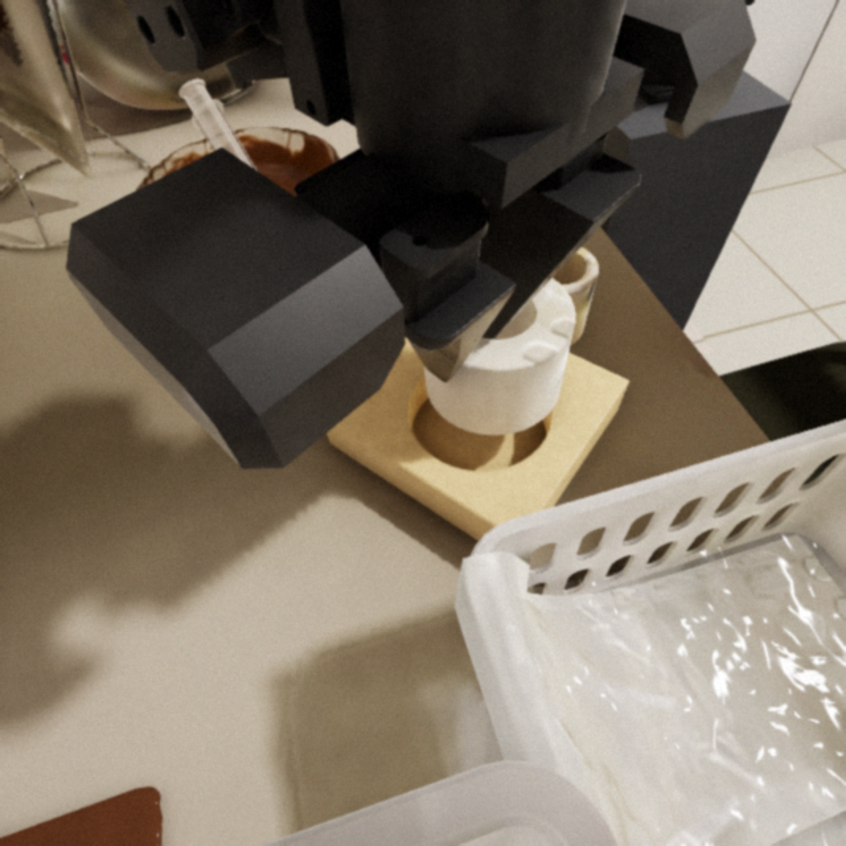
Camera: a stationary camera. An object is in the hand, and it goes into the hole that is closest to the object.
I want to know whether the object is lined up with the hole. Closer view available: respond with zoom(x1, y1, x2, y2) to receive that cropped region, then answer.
zoom(380, 230, 650, 500)
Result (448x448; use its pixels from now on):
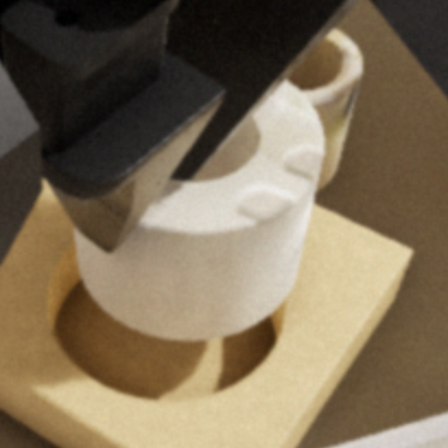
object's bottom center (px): (186, 249)
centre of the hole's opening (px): (165, 296)
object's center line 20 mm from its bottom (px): (189, 198)
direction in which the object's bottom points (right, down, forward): [0.07, 0.57, 0.82]
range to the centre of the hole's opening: 24.5 cm
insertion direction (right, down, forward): [0.06, 0.57, 0.82]
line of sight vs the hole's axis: 36 degrees
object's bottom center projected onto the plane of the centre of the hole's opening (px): (185, 265)
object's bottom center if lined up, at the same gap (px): (165, 281)
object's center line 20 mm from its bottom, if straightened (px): (190, 199)
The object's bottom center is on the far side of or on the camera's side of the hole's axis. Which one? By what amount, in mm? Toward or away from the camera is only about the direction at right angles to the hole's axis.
far side, 11.2 mm
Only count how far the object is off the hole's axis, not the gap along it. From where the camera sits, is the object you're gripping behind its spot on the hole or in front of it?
Behind
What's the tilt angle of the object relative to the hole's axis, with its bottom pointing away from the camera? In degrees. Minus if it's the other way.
-1
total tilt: 1 degree
